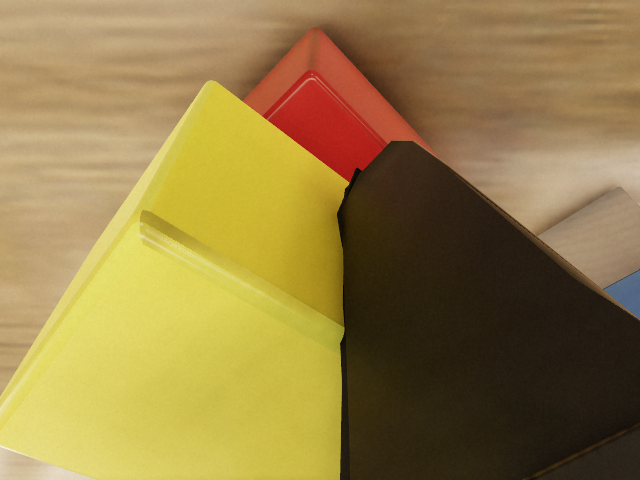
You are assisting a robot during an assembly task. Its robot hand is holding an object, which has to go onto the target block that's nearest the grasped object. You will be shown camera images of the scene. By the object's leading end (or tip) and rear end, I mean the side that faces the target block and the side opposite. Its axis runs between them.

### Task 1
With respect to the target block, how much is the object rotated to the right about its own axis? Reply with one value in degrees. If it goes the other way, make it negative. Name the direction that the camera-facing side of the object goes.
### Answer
-6
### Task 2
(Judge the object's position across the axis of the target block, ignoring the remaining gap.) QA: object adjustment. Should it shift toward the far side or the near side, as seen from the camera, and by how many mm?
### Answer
Far side, 9.1 mm
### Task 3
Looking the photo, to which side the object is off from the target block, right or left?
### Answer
Left
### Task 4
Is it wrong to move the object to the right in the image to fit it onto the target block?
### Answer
No
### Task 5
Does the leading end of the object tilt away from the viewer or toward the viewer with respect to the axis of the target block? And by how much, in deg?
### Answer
away, 1°
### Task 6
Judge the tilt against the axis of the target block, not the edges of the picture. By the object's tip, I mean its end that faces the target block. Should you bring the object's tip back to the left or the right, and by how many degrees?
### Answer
The right, 2°
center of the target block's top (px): (367, 236)
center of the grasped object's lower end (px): (335, 288)
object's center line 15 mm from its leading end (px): (340, 372)
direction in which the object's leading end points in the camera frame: [-0.01, -0.58, 0.81]
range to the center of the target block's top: 9.5 cm
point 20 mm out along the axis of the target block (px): (375, 308)
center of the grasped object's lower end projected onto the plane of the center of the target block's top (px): (333, 199)
